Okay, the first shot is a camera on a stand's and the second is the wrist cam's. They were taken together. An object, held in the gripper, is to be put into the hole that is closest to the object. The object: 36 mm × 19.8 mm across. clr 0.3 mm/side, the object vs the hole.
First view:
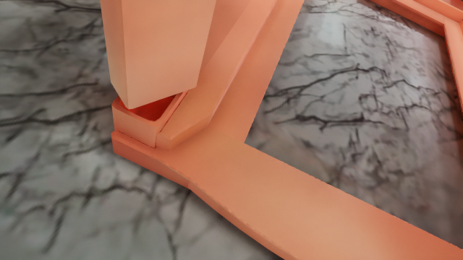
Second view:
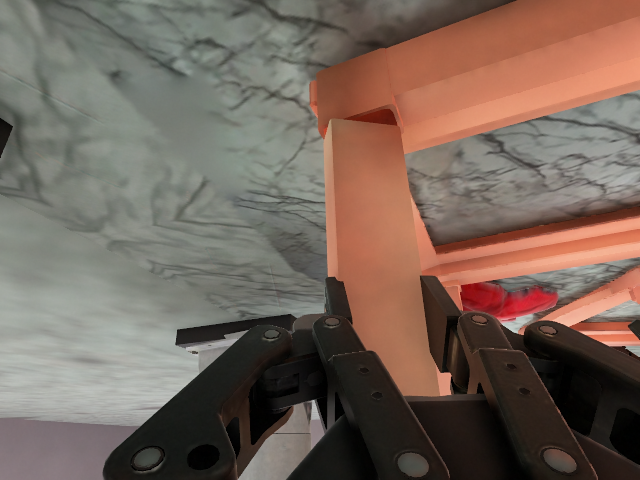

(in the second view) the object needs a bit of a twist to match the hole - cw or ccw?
ccw
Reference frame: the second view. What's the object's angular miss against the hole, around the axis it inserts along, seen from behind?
33 degrees clockwise
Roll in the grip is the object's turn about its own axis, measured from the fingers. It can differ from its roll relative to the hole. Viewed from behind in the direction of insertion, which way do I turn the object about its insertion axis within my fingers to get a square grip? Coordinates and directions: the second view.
Anticlockwise
